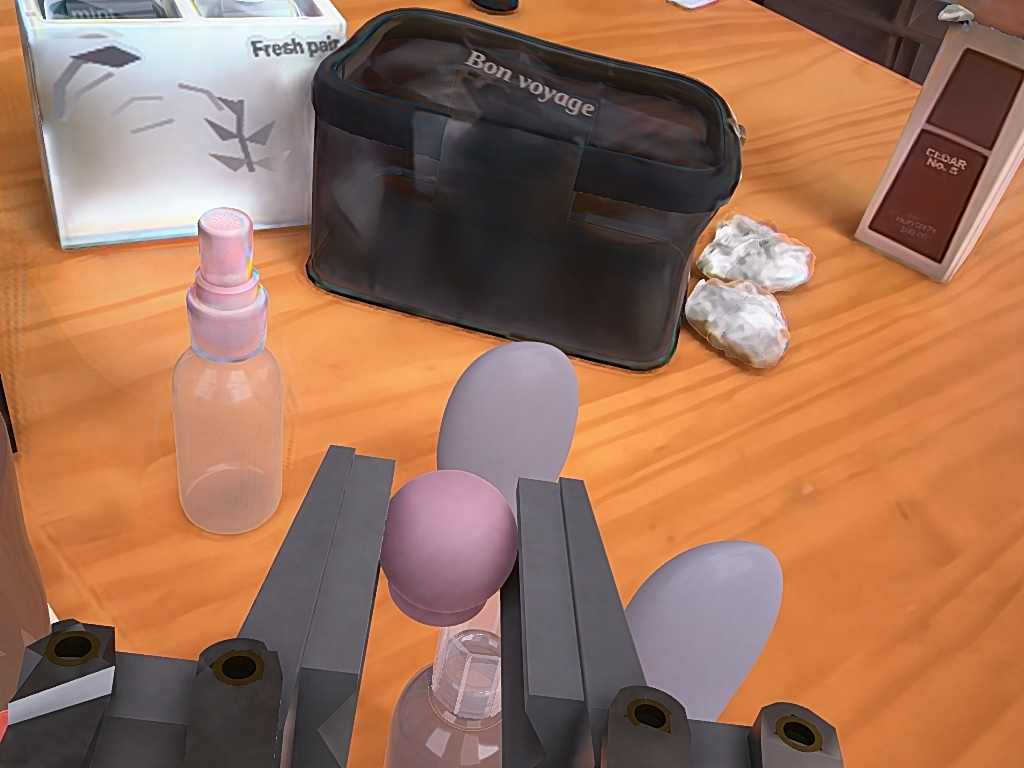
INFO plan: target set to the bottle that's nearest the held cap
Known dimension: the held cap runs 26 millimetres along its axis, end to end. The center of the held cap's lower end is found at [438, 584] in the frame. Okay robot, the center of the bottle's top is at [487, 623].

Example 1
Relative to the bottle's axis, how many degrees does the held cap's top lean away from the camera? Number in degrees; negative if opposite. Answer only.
-1
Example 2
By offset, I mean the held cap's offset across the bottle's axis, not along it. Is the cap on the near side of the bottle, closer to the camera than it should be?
Yes
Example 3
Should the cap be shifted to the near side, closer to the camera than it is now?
No
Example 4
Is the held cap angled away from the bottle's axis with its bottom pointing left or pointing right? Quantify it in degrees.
left, 1°
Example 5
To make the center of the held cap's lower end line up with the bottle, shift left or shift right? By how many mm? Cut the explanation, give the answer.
right, 10.8 mm
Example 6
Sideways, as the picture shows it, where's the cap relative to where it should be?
Too far left
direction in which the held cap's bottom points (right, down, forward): [-0.17, 0.74, 0.65]
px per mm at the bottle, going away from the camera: 4.1
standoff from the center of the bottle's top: 13.6 mm
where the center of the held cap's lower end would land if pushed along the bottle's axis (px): [430, 626]
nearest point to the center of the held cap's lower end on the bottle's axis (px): [497, 581]
